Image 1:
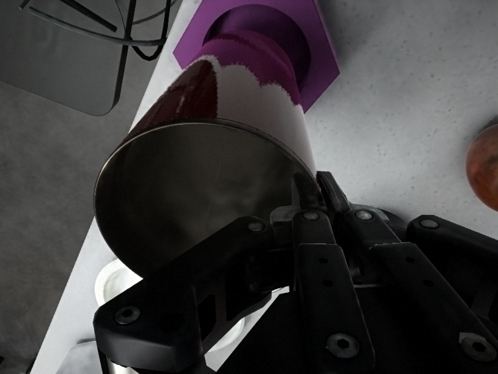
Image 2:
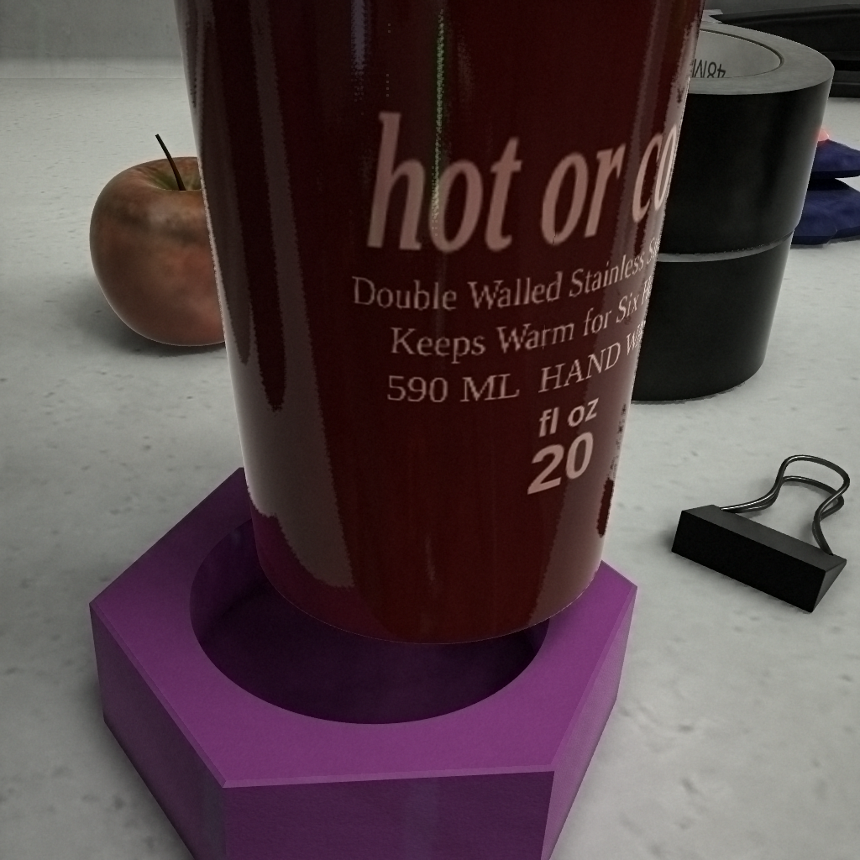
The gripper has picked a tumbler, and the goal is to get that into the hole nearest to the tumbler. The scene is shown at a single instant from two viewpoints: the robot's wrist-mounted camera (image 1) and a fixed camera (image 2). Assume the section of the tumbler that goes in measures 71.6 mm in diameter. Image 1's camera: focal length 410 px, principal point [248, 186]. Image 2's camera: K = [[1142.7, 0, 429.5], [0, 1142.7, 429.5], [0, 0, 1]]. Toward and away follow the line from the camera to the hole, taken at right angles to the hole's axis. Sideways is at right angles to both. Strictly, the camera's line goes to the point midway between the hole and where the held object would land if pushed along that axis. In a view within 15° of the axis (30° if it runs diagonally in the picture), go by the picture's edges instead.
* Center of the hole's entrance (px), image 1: [254, 63]
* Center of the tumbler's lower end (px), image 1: [242, 83]
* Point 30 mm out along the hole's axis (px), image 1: [248, 79]
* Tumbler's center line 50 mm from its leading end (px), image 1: [234, 117]
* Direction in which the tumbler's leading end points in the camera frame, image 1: [0.08, -0.58, 0.81]
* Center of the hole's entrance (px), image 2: [371, 592]
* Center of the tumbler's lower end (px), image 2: [429, 538]
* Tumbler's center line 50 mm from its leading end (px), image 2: [433, 307]
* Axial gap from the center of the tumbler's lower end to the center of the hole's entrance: 13.5 mm
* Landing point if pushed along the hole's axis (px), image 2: [426, 590]
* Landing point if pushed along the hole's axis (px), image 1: [245, 76]
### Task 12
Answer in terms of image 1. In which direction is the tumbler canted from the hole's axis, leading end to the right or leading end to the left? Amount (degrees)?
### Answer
Left, 3.4 degrees
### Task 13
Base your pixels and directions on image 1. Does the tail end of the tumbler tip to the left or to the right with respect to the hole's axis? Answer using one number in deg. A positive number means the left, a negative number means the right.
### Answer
-3.4
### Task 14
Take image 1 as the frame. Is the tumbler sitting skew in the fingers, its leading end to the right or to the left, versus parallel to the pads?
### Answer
Right
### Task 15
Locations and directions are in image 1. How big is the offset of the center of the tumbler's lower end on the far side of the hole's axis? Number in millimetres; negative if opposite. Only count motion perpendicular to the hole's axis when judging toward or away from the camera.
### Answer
11.0
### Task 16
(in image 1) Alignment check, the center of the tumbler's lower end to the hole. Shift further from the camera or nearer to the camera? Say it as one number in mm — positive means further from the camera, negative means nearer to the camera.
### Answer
-11.0
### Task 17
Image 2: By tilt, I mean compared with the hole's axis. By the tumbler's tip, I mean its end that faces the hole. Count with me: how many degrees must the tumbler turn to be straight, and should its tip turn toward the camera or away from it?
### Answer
2.7 degrees, away from the camera.
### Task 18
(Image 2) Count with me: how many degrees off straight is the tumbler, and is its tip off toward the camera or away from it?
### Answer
2.7 degrees, toward the camera.
